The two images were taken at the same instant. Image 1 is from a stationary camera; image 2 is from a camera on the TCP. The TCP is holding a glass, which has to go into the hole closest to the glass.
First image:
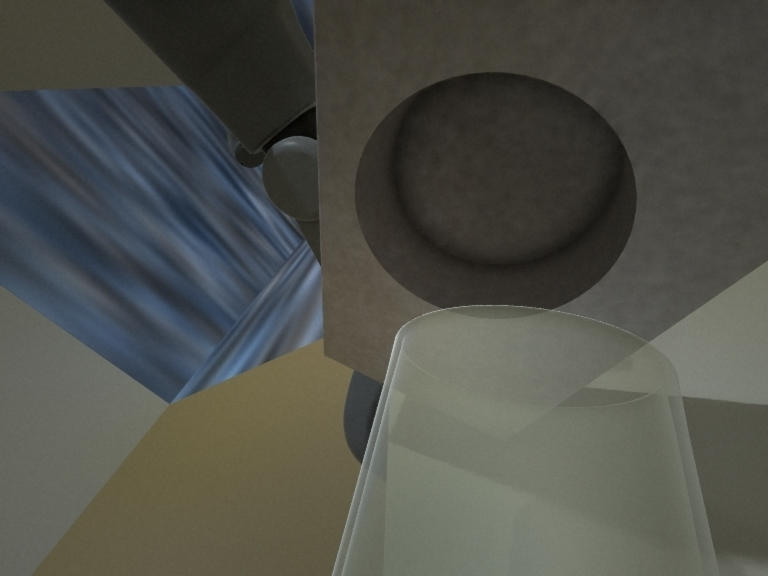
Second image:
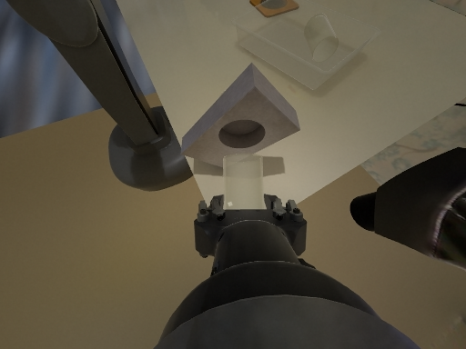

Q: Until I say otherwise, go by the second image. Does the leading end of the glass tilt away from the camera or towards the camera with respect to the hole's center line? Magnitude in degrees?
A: 15 degrees towards

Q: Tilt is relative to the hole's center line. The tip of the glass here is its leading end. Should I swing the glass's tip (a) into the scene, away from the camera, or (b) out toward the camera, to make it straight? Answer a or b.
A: a

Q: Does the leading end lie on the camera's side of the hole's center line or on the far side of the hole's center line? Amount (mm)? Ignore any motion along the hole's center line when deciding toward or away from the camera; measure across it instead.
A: 33.2 mm to the far side
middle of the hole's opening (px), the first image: (470, 227)
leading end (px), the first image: (512, 367)
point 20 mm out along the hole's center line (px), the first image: (450, 276)
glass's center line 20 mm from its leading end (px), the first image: (507, 450)
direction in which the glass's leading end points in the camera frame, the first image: [0.26, -0.82, 0.51]
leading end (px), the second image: (242, 158)
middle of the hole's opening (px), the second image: (241, 136)
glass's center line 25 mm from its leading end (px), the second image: (242, 173)
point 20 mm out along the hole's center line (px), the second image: (242, 148)
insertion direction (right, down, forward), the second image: [-0.03, -0.93, 0.36]
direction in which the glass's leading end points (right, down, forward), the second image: [-0.02, -0.99, 0.11]
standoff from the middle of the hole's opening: 18.3 mm
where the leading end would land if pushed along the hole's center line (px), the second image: (241, 148)
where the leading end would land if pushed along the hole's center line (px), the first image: (520, 317)

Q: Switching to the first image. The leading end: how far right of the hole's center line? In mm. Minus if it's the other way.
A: 18.6
